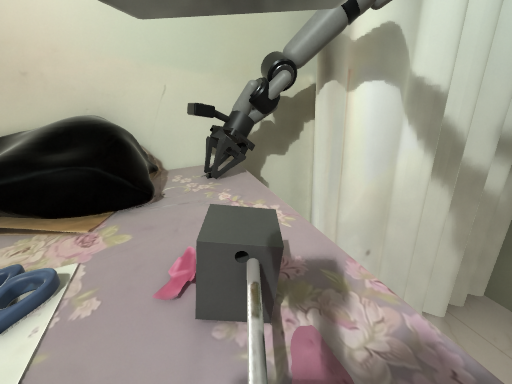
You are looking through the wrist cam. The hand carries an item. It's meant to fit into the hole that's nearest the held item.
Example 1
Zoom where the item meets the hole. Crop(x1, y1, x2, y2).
crop(210, 200, 310, 300)
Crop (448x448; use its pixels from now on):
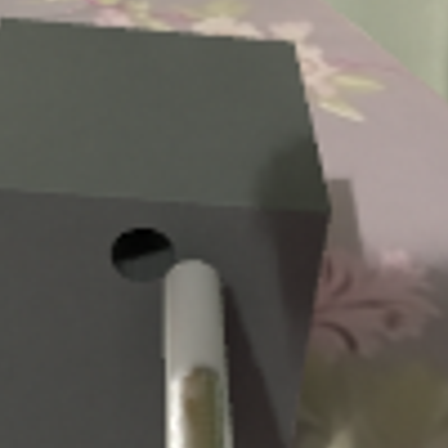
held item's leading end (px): [192, 281]
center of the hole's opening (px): [142, 255]
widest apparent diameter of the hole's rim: 65 px
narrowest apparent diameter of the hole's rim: 54 px
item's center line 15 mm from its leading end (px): [195, 360]
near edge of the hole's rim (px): [143, 227]
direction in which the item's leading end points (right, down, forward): [-0.04, -0.43, 0.90]
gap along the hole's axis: 5.8 mm
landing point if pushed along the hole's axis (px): [191, 256]
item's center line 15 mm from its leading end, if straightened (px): [193, 354]
